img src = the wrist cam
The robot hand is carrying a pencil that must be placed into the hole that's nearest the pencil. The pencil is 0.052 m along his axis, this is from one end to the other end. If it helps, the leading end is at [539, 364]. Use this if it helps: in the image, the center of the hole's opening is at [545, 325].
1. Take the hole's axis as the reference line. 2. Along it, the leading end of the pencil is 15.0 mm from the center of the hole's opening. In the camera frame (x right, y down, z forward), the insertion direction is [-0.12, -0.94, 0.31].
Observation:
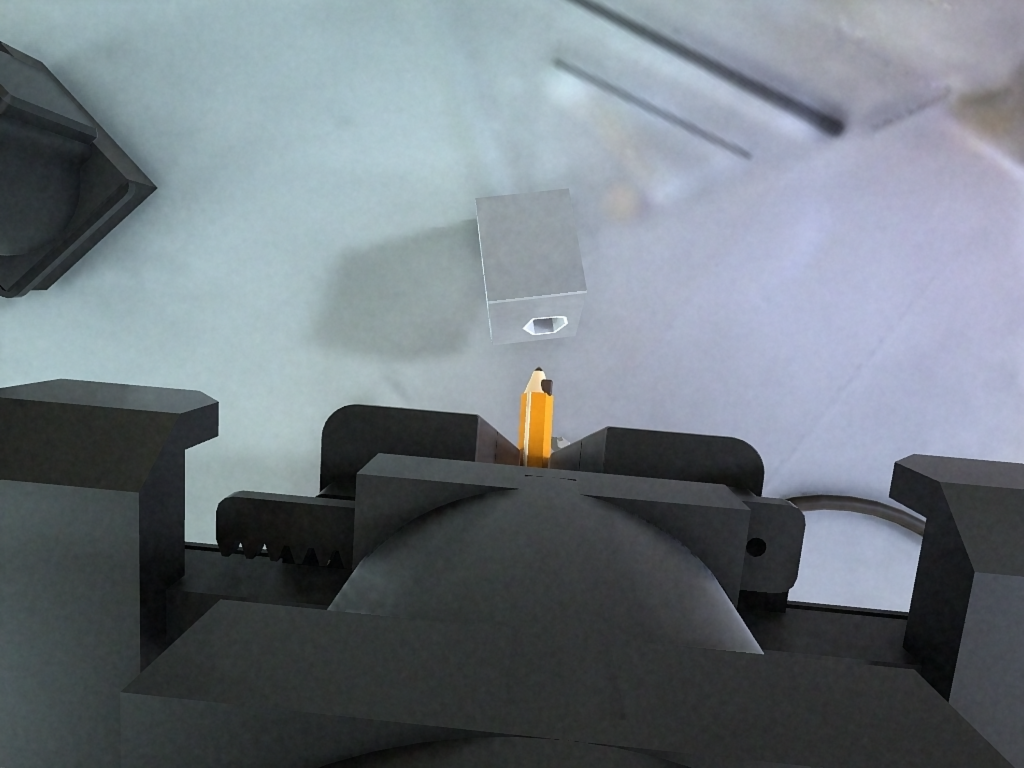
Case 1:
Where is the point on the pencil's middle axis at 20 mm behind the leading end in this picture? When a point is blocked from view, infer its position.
[535, 426]
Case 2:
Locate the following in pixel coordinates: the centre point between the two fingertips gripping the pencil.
[536, 469]
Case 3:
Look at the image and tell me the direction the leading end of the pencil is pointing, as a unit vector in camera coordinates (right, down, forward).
[0.07, -0.97, 0.22]
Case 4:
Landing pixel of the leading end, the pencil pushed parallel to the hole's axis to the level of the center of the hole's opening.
[533, 321]
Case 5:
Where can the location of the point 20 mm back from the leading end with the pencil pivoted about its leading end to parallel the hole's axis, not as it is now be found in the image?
[547, 425]
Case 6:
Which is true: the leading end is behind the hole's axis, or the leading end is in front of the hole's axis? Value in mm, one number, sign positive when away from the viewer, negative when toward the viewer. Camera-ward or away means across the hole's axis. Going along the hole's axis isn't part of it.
-5.0
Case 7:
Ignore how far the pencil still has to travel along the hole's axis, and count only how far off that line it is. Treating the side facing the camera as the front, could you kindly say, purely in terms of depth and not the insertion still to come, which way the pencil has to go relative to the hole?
Toward the back
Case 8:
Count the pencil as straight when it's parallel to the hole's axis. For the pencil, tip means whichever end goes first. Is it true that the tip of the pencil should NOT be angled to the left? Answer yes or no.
no
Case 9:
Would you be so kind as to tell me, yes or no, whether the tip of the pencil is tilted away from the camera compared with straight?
No
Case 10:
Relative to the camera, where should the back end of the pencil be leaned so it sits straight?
Toward the camera
